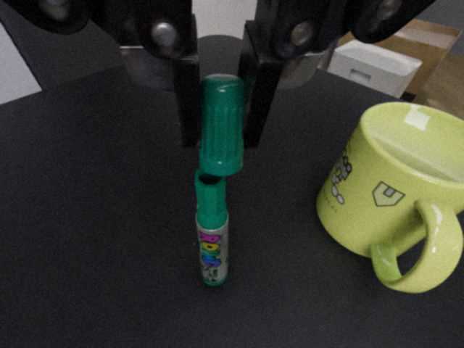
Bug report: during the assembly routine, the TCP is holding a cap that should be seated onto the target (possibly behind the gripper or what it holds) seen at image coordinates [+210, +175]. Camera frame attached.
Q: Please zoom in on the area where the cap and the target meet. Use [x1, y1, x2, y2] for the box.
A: [140, 50, 310, 220]
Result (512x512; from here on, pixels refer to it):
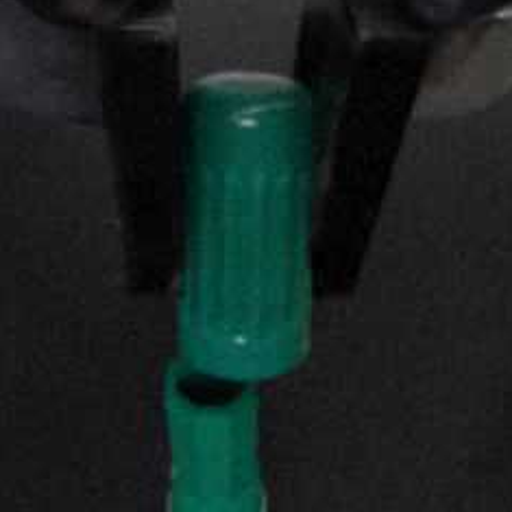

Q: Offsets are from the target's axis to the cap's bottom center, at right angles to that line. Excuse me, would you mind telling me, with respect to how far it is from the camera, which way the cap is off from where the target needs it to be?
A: Too far from the camera

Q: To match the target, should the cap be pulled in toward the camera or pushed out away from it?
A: Pulled in

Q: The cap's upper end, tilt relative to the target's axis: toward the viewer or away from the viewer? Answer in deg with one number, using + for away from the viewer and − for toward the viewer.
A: 15
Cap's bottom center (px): (244,345)
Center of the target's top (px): (211,378)
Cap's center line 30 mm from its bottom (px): (250,111)
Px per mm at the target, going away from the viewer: 5.7
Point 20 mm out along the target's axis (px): (206,262)
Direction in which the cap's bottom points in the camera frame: [-0.05, 0.83, 0.56]
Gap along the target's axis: 3 mm
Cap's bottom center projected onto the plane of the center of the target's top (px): (244,361)
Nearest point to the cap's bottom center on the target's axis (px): (211,362)
